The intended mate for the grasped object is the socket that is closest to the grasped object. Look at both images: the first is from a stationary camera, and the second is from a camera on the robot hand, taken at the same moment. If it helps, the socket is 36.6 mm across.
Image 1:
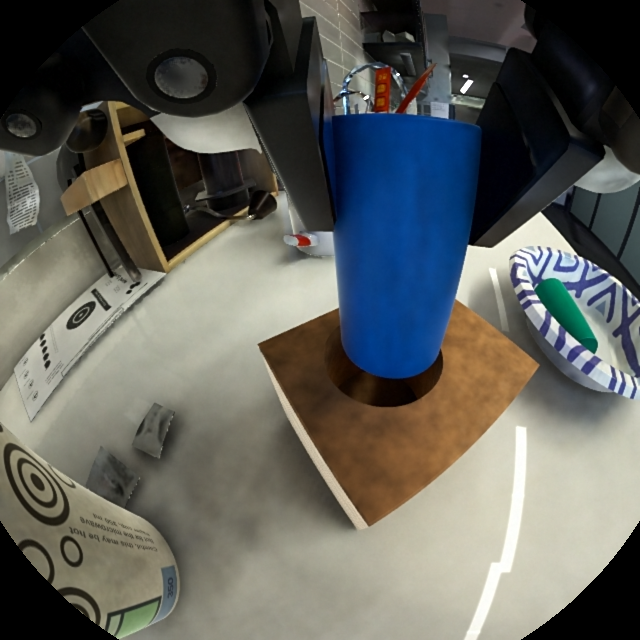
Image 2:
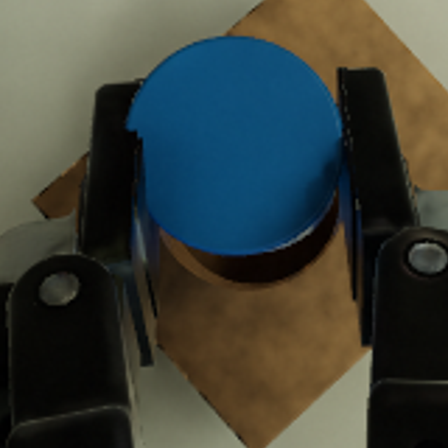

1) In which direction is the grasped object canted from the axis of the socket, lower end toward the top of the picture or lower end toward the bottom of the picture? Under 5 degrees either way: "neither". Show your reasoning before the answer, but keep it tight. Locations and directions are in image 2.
Lower end at (257, 169)
50 mm back along its center line: (244, 144)
If it were straight, that would be at (245, 147)
The difference has a component of 3.6 px toward the top of the picture
At about 6.87 px/mm, that's 3.6 / 6.87 = 0.5 mm
Its upper end leans asin(0.5 / 50) = 1° that way, so its lower end points toward the bottom of the picture
Final answer: neither

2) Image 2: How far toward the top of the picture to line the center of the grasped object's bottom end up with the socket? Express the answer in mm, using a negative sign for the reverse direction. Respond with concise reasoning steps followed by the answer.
Lower end at (257, 169), socket at (248, 191)
Gap along the axis ≈ 2.3 mm
Pushed straight in, it lands at (257, 170)
Its miss has a component of 21.4 px toward the top of the picture
Scale that way ≈ 5.29 px/mm
Offset = 21.4 / 5.29 = 4.0 mm
Final answer: -4.0
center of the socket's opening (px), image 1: (384, 352)
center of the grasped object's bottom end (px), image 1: (390, 338)
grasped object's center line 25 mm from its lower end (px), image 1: (399, 266)
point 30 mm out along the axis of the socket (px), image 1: (394, 265)
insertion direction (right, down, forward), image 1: [0.09, 0.73, 0.68]
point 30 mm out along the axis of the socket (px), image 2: (241, 183)
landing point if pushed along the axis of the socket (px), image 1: (390, 343)

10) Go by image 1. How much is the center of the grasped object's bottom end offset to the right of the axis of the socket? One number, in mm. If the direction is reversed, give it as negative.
1.4

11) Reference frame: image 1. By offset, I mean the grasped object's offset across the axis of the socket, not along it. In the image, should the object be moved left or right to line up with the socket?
Left
